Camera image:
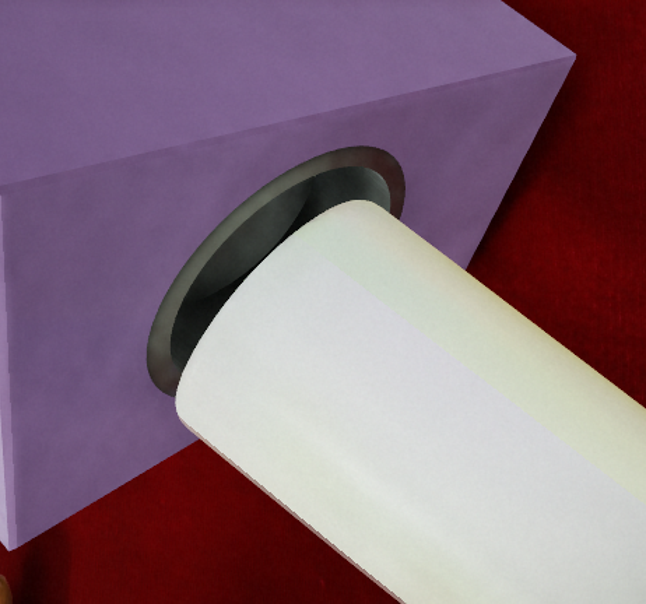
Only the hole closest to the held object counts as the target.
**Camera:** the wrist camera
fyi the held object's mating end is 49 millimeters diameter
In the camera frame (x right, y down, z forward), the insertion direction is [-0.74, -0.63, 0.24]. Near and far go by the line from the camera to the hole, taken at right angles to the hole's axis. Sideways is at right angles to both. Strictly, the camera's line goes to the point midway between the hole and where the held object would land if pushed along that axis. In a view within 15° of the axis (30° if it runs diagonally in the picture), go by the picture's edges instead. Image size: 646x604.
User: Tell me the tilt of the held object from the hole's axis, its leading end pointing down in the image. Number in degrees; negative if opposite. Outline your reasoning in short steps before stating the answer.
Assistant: Leading end at (282, 309)
50 mm back along its center line: (512, 491)
If it were straight, that would be at (496, 512)
The difference has a component of 25.7 px up in the image
At about 6.3 px/mm, that's 25.7 / 6.3 = 4.1 mm
Its back end leans asin(4.1 / 50) = 5° that way, so its leading end points down in the image
So: +5
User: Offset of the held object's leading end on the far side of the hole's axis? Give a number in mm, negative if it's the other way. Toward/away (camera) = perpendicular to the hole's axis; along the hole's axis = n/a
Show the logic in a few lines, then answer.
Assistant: Leading end at (282, 309), hole at (291, 278)
Gap along the axis ≈ 6.9 mm
Pushed straight in, it lands at (256, 284)
Its miss has a component of 20.9 px toward the camera
Scale that way ≈ 2.55 px/mm
Offset = 20.9 / 2.55 = 8.2 mm
So: -8.2
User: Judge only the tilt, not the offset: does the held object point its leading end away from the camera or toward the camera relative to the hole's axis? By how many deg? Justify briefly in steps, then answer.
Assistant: If it were straight, the held object would be seen about 65° from end-on
It's seen about 72° from end-on
Its back end leans 72 - 65 = 7° away from the camera, so its leading end points toward the camera
So: toward, 7°
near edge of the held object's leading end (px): (241, 273)
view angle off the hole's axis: 64°
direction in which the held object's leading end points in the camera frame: [-0.79, -0.60, 0.10]
